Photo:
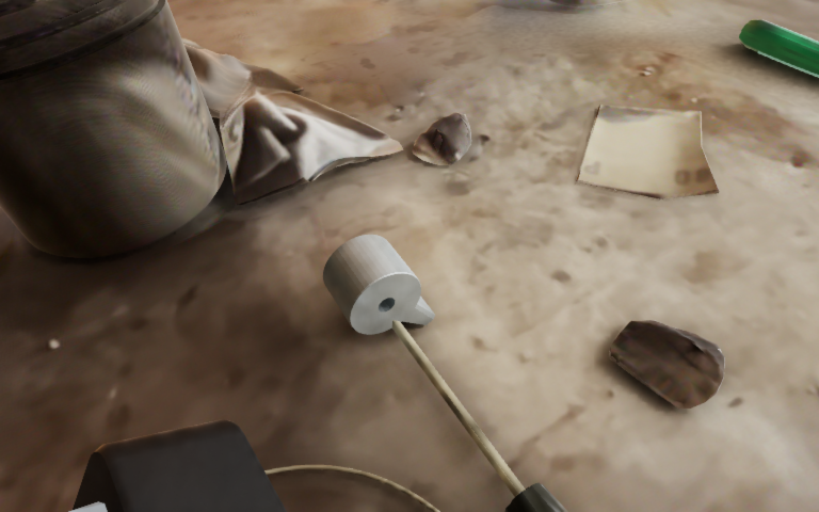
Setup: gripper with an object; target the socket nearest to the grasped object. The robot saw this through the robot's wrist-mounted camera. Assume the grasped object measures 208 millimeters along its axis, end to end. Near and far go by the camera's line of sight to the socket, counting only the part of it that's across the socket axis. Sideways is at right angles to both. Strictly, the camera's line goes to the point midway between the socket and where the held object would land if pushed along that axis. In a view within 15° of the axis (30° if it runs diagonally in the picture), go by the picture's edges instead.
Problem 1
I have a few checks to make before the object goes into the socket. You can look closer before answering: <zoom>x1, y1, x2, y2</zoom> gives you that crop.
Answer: <zoom>350, 270, 460, 380</zoom>
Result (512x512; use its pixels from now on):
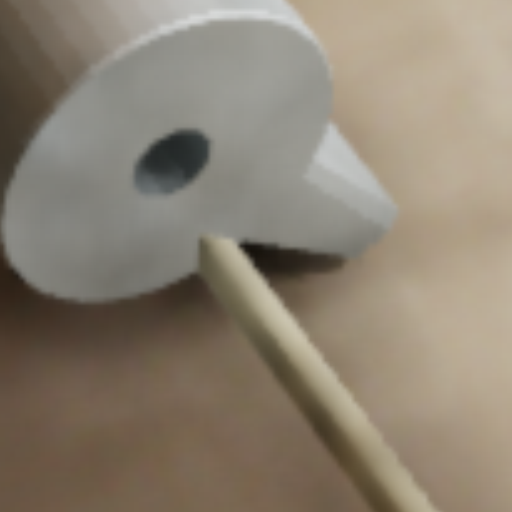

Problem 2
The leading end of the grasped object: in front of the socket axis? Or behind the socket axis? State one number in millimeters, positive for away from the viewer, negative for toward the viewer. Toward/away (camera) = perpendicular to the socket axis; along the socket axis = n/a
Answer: 6.5

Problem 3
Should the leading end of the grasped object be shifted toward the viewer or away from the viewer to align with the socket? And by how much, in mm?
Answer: toward, 6.5 mm
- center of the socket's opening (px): (171, 163)
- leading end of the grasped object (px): (199, 233)
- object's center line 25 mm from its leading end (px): (357, 448)
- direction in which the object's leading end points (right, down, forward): [-0.51, -0.59, 0.63]
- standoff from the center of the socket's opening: 2.8 mm
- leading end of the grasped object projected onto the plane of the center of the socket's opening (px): (183, 211)
